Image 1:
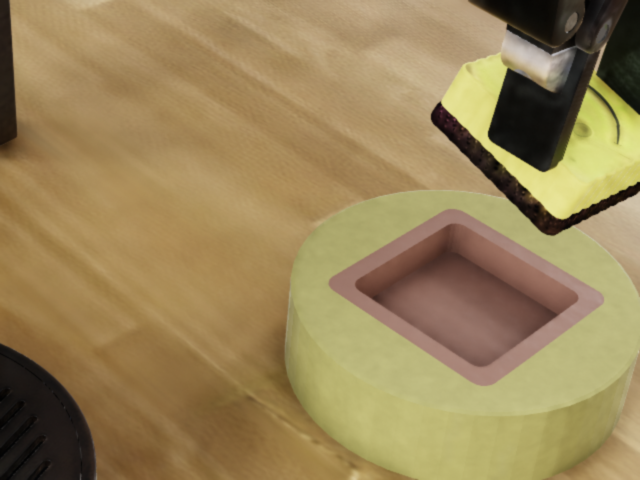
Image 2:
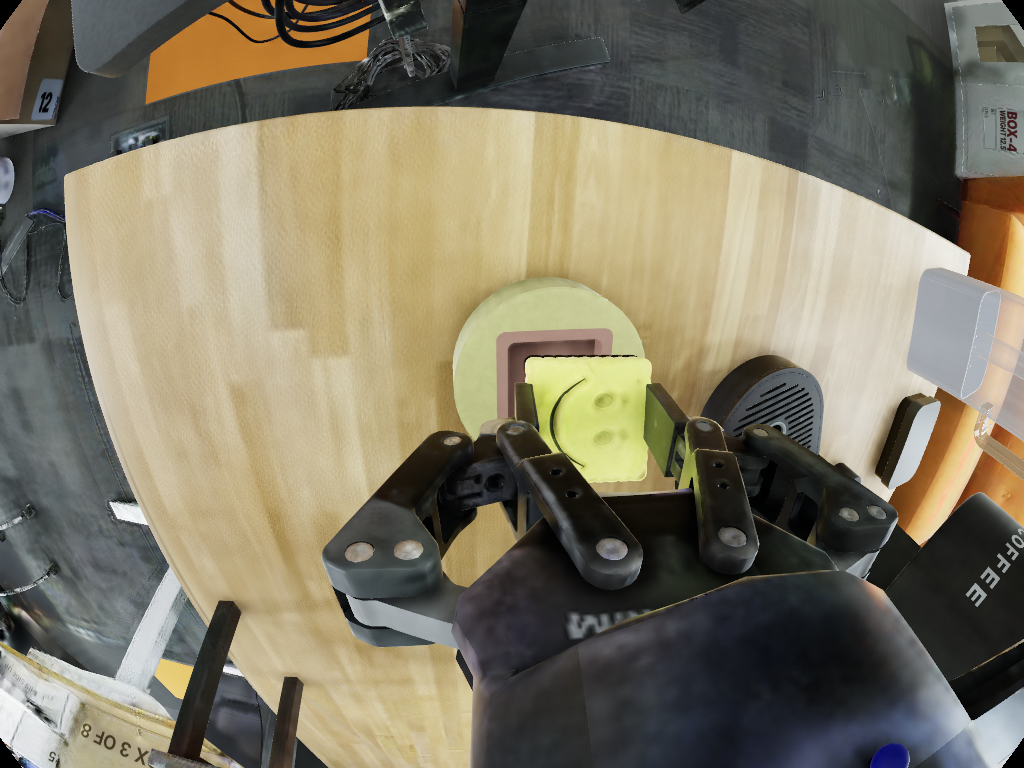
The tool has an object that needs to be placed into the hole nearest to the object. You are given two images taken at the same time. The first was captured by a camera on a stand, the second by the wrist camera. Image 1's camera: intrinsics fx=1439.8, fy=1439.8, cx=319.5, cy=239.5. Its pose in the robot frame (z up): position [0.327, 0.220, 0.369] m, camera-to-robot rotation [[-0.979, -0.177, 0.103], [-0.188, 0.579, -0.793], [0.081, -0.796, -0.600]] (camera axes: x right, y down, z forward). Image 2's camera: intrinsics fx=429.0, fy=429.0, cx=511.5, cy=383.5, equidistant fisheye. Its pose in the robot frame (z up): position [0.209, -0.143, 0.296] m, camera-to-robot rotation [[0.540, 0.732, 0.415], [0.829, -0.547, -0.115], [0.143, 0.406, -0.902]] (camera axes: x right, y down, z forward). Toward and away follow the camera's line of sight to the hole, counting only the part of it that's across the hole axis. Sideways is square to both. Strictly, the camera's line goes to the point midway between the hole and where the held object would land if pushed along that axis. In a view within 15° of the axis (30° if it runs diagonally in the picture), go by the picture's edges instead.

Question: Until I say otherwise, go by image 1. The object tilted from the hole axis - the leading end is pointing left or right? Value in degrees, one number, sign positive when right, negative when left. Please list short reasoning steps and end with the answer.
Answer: Leading end at (535, 155)
10 mm back along its center line: (551, 131)
If it were straight, that would be at (541, 127)
The difference has a component of 11.2 px right
At about 3.44 px/mm, that's 11.2 / 3.44 = 3.3 mm
Its tail end leans asin(3.3 / 10) = 19° that way, so its leading end points left
Answer: -19
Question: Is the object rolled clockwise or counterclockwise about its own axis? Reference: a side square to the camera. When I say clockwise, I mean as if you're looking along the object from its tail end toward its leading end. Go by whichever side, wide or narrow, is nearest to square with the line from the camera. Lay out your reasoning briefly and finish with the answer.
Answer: Across its leading end, its midline runs from (476, 97) to (596, 215)
Square to the camera, that would run from (462, 107) to (608, 204)
So it's rolled about 19° clockwise
Answer: Clockwise
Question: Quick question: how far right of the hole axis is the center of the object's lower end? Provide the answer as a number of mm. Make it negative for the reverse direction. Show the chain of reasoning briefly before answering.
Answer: Leading end at (535, 155), hole at (467, 290)
Gap along the axis ≈ 59.0 mm
Pushed straight in, it lands at (504, 307)
Its miss has a component of 39.4 px right
Scale that way ≈ 3.11 px/mm
Offset = 39.4 / 3.11 = 12.7 mm
Answer: +12.7
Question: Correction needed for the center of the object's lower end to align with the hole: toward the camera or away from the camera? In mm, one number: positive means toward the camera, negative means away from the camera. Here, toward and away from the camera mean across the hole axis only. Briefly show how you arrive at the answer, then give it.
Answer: Image 1: leading end at (535, 155), hole at (467, 290)
Image 2: leading end at (581, 413), hole at (554, 385)
Let g be the gap along the axis, d the offset away from image 1's camera, and s the offset to the right in image 1
s ≈ 12.7 mm
In image 1 it looks 43.2 mm out along the axis: 0.79 g + 0.62 d - 0.01 s = 43.2
In image 2 it looks 4.4 mm across the axis (right is positive): -1.0 d - 0.05 s = 4.4
Solving: g = 58.8 mm, d = -5.0 mm
Answer: -5.0
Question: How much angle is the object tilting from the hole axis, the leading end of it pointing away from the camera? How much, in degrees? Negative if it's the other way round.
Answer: +3
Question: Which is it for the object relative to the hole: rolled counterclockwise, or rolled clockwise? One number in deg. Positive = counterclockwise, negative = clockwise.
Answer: -1
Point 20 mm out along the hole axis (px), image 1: (476, 241)
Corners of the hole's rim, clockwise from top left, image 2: (507, 342), (602, 338), (595, 423), (508, 430)
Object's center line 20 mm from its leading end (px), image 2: (589, 422)
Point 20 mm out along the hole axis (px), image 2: (563, 401)
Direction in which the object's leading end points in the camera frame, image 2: [0.00, -0.12, 0.99]
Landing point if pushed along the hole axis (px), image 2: (551, 364)
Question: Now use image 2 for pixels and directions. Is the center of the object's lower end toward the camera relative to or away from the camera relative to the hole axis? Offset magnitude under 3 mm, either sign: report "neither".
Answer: Toward
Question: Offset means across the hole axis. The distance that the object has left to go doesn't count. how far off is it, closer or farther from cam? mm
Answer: closer, 12.8 mm
